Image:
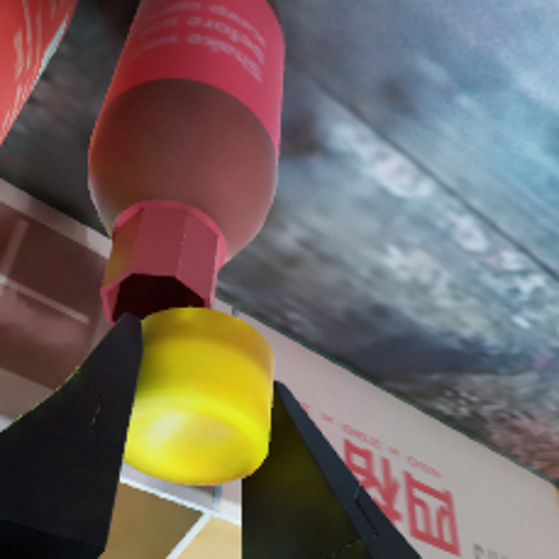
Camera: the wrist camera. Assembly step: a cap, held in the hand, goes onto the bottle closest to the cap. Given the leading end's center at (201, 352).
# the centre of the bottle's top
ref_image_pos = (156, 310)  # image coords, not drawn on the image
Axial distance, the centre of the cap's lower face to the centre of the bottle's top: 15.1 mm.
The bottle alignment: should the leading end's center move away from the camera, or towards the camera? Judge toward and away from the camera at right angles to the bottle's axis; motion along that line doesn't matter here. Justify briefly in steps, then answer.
Leading end at (201, 352), bottle at (156, 310)
Gap along the axis ≈ 15.1 mm
Pushed straight on, it lands at (207, 305)
Its miss has a component of 13.8 px towards the camera
Scale that way ≈ 2.77 px/mm
Offset = 13.8 / 2.77 = 5.0 mm
Final answer: Away
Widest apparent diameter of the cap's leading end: 143 px
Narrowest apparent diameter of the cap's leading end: 90 px
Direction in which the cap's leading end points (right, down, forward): [0.07, -0.79, 0.61]
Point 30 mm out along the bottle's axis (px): (137, 408)
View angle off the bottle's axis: 48°
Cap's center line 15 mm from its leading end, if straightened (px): (194, 405)
